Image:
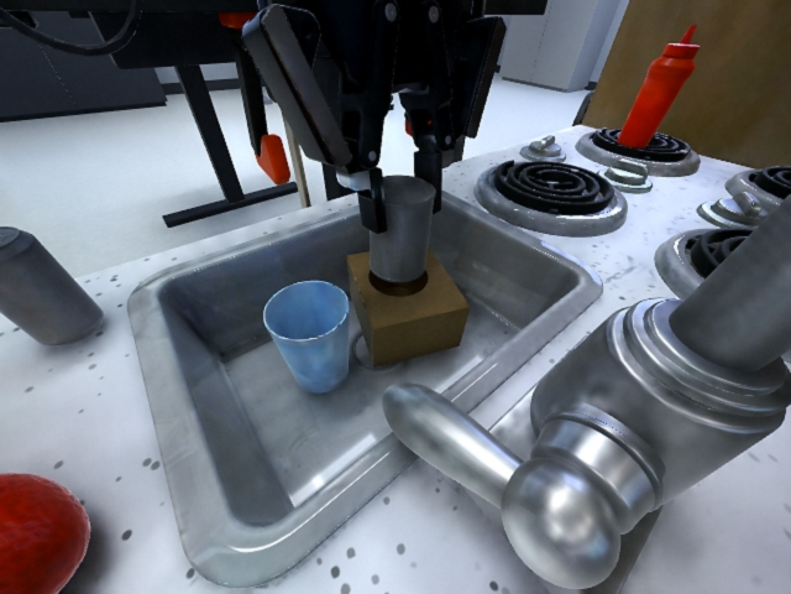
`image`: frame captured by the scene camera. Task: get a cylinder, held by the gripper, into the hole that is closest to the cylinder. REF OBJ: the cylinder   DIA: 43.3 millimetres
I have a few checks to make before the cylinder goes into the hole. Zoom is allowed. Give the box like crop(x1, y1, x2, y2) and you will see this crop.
crop(310, 160, 480, 330)
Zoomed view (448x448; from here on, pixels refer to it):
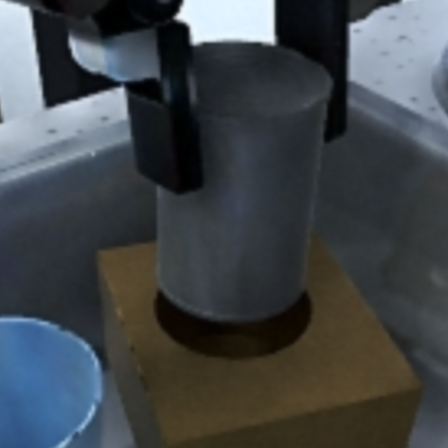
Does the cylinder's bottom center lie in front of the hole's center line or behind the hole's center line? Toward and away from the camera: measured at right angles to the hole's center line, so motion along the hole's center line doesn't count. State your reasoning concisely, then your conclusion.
Bottom at (231, 274), hole at (233, 305)
Gap along the axis ≈ 5.8 mm
Pushed straight in, it lands at (230, 289)
Its miss has a component of 15.0 px away from the viewer
Scale that way ≈ 2.15 px/mm
Offset = 15.0 / 2.15 = 7.0 mm
Final answer: Behind
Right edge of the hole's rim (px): (312, 308)
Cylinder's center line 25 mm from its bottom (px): (235, 201)
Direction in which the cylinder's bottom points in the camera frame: [-0.04, 0.72, 0.69]
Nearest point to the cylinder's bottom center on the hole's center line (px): (234, 289)
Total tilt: 1°
